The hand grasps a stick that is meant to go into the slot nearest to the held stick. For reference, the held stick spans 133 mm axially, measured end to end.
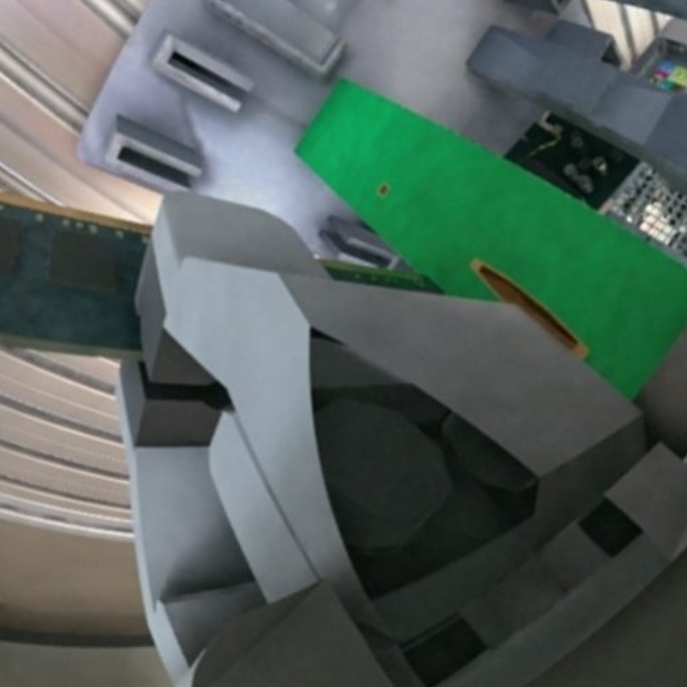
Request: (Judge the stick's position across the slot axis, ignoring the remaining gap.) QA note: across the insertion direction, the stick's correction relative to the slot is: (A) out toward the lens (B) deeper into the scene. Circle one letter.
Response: A

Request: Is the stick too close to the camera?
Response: No.

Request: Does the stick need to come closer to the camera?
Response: Yes.

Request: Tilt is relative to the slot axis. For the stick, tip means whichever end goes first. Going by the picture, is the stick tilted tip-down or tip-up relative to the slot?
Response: tip-up

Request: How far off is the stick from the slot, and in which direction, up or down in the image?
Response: 6 mm down

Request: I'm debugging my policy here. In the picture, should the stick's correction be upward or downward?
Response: Upward
